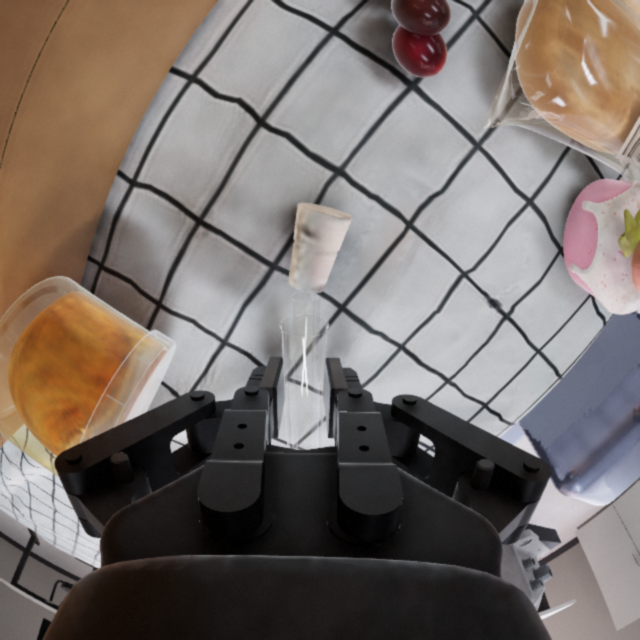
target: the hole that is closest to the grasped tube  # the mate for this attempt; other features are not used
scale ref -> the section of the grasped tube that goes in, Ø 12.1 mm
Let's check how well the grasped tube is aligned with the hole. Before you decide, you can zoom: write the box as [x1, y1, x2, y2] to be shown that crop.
[190, 250, 340, 400]
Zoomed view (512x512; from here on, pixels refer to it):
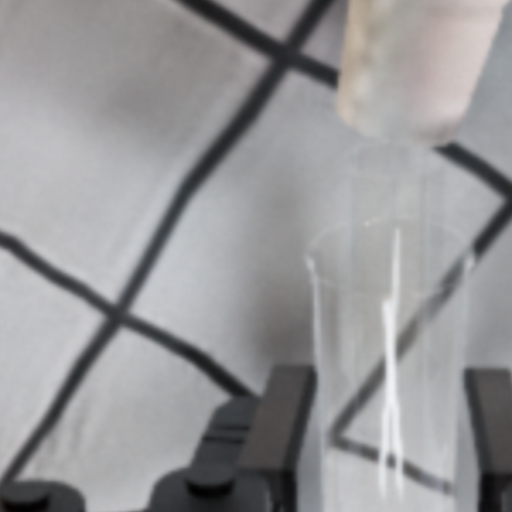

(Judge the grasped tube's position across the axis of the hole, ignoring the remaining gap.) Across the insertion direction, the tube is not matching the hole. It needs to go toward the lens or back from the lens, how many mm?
Back from the lens, 3 mm.

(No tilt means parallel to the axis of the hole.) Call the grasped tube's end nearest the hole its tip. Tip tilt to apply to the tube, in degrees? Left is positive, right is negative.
-12.6°
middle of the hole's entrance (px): (395, 121)
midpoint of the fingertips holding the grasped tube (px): (390, 451)
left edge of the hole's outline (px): (341, 108)
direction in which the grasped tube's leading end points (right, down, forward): [0.02, -0.89, -0.45]
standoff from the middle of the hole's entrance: 4 mm
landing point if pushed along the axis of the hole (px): (398, 130)
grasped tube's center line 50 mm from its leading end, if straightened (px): (313, 480)
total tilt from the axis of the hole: 12.6 deg
